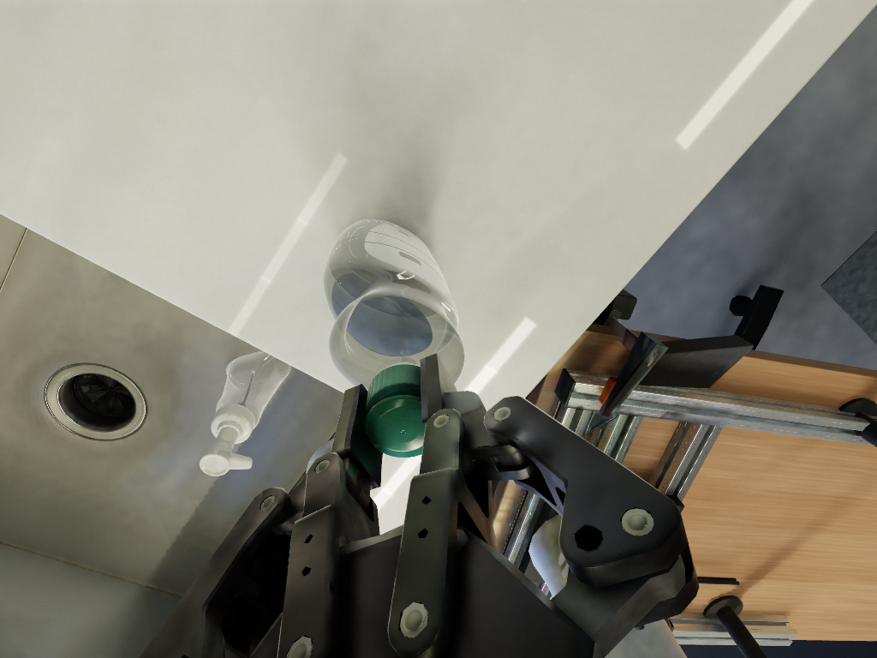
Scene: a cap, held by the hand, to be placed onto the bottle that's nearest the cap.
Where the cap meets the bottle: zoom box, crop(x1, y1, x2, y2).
crop(340, 320, 470, 450)
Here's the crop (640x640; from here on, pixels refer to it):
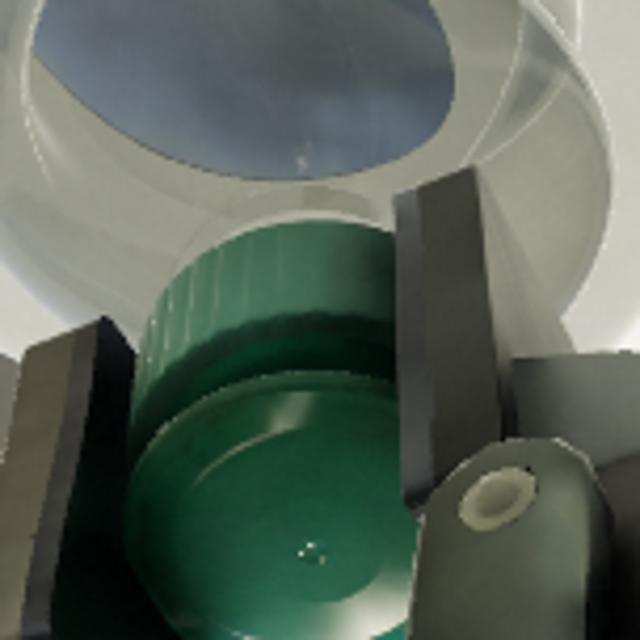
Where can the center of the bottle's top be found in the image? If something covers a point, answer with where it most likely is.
(305, 302)
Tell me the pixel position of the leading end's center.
(319, 370)
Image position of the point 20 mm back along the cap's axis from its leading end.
(314, 533)
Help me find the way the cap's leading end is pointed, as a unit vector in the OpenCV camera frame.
[-0.05, -0.47, 0.88]
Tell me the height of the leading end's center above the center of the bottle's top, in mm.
14 mm
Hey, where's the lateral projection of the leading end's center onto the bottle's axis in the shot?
(315, 392)
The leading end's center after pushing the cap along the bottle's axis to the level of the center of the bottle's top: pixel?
(309, 281)
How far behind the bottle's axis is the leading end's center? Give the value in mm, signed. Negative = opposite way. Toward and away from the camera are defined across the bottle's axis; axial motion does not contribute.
-2
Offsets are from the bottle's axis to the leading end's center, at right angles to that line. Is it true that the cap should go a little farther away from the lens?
Yes
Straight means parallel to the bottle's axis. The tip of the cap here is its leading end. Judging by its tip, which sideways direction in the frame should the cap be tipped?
Left
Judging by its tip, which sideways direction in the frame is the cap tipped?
Right
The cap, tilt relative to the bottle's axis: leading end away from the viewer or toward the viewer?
Toward
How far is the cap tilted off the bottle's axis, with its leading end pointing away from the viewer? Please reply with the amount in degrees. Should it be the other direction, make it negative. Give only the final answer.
-3
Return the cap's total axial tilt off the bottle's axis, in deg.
6°
